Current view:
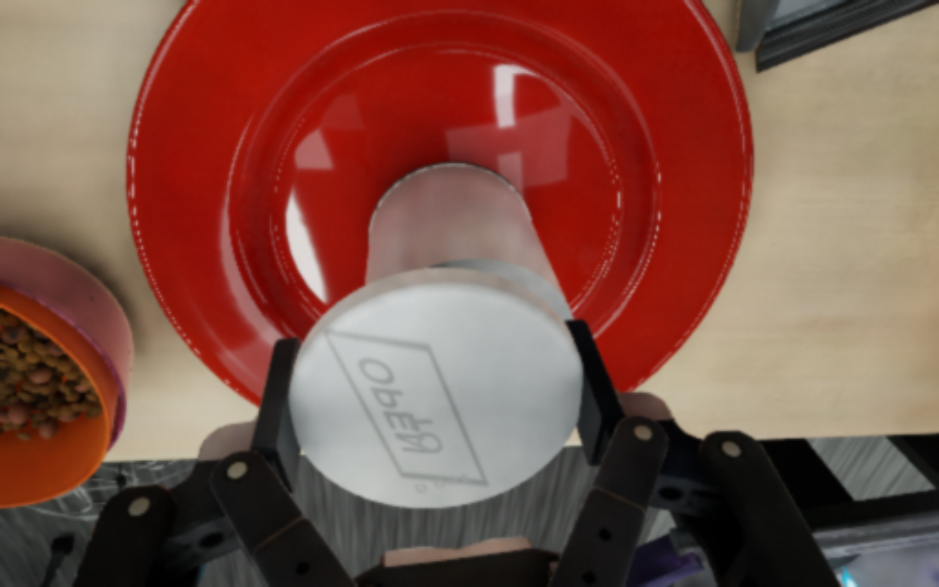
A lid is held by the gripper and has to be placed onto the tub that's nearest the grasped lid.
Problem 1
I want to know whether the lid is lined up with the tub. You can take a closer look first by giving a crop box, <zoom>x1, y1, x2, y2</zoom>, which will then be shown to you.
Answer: <zoom>220, 87, 720, 587</zoom>
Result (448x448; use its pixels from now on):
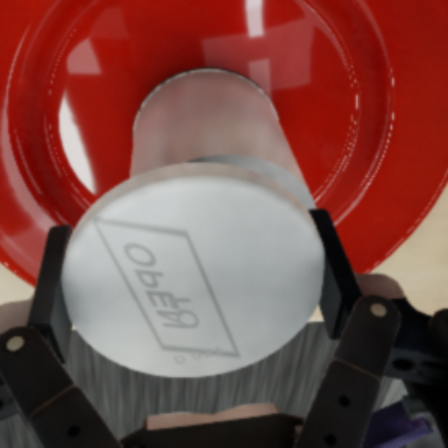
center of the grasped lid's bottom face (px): [196, 272]
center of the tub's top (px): [222, 239]
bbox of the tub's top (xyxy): [122, 154, 319, 308]
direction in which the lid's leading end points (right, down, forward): [-0.12, -0.52, 0.85]
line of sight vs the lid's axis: 41 deg
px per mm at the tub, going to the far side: 2.1
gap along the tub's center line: 29 mm
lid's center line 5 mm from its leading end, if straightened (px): [197, 284]
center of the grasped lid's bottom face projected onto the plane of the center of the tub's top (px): [191, 217]
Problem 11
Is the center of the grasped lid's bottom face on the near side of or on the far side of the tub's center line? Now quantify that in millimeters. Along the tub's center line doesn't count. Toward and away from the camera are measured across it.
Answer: near side, 12 mm
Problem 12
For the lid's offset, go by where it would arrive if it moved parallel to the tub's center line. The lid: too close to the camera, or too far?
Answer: Too close
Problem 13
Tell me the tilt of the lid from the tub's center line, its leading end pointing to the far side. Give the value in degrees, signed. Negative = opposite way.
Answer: 2
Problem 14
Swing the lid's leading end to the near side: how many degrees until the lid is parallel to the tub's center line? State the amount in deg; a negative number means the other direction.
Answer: 2
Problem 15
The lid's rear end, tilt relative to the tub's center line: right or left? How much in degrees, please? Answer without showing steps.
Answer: right, 1 deg
